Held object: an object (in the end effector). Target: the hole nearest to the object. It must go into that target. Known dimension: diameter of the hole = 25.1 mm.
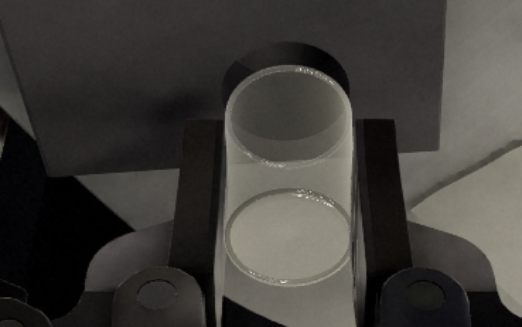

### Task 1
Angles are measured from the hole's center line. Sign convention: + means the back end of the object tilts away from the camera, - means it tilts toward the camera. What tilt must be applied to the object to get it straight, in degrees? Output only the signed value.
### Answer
+4.8

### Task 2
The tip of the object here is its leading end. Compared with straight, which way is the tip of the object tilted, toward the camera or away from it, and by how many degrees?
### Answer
Away from the camera, 4.8°
